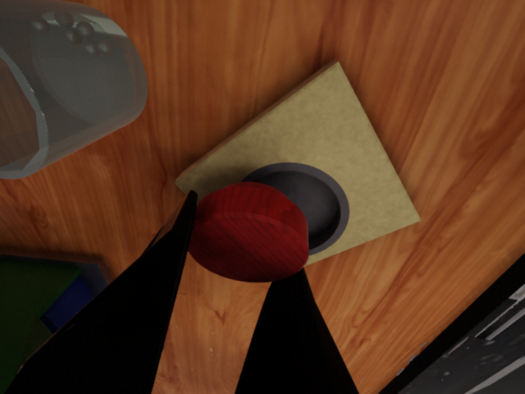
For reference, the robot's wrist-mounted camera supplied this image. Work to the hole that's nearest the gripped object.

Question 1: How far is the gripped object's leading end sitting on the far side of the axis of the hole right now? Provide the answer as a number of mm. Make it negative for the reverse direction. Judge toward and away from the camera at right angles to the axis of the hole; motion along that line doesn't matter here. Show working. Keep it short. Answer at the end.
Leading end at x=253, y=211, hole at x=287, y=216
Gap along the axis ≈ 11.4 mm
Pushed straight in, it lands at x=255, y=200
Its miss has a component of 11.2 px nearer to the camera
Scale that way ≈ 1.33 px/mm
Offset = 11.2 / 1.33 = 8.4 mm
Final answer: -8.4
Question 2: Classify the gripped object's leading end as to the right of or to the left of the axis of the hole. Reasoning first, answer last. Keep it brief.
Leading end at x=253, y=211, hole at x=287, y=216
Gap along the axis ≈ 11.4 mm
Pushed straight in, it lands at x=255, y=200
Its miss has a component of 33.8 px to the left
Scale that way ≈ 1.64 px/mm
Offset = 33.8 / 1.64 = 20.6 mm
Final answer: Left
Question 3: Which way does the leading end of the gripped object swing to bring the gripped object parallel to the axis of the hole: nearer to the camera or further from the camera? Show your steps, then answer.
If it were straight, the gripped object would be seen about 38° from end-on
It's seen about 49° from end-on
Its back end leans 49 - 38 = 11° further from the camera, so its leading end points nearer to the camera
Final answer: Further
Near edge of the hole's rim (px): x=296, y=171
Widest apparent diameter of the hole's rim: 103 px
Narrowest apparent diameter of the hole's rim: 82 px
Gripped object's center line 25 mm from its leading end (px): x=246, y=249
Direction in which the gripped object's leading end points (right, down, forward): [0.10, -0.71, 0.70]
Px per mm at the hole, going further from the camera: 1.3
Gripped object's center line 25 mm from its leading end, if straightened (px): x=245, y=242
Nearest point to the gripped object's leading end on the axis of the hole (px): x=287, y=228
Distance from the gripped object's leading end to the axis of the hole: 22.2 mm
